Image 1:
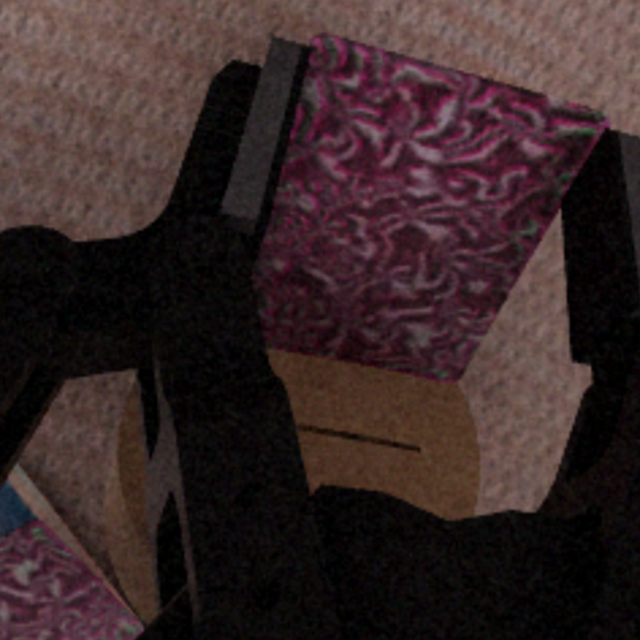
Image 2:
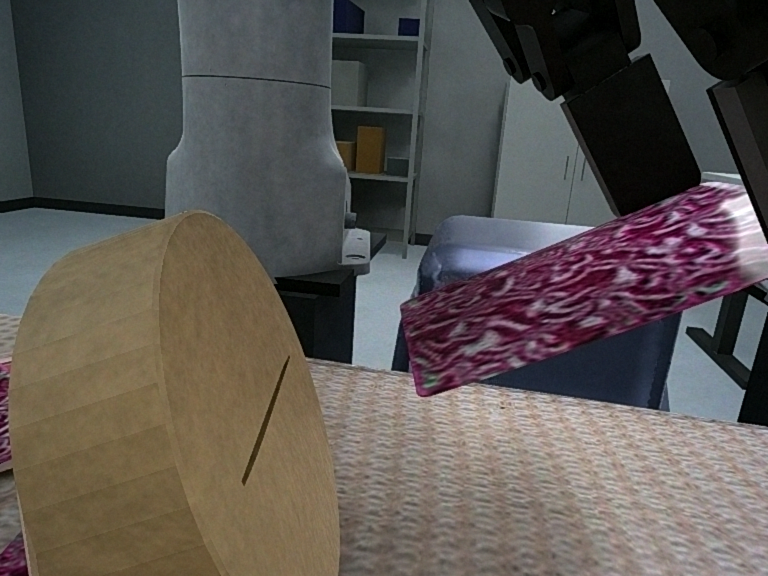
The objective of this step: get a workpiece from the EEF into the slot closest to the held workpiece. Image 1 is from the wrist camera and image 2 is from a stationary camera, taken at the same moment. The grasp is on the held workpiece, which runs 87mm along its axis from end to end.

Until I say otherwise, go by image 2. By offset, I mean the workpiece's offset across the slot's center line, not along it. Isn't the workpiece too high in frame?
Yes
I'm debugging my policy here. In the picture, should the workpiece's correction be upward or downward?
Downward
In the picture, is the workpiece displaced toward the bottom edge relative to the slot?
No
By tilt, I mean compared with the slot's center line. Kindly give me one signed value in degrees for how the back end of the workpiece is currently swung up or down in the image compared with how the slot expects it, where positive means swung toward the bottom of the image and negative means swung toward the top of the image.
-3.1°
